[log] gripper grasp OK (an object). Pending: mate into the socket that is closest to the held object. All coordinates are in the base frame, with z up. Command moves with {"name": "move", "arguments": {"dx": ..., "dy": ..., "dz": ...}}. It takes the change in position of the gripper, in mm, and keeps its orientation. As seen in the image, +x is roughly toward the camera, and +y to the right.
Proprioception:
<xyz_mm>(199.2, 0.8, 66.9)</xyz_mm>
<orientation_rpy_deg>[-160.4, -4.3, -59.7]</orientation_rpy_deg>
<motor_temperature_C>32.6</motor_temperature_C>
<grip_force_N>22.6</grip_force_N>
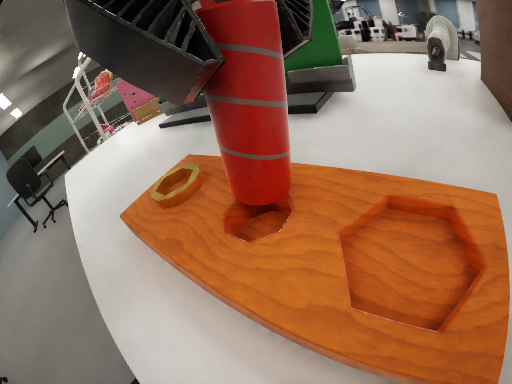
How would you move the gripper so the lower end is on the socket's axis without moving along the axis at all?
{"name": "move", "arguments": {"dx": 8.6, "dy": -4.9, "dz": 0.0}}
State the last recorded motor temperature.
32.6 C
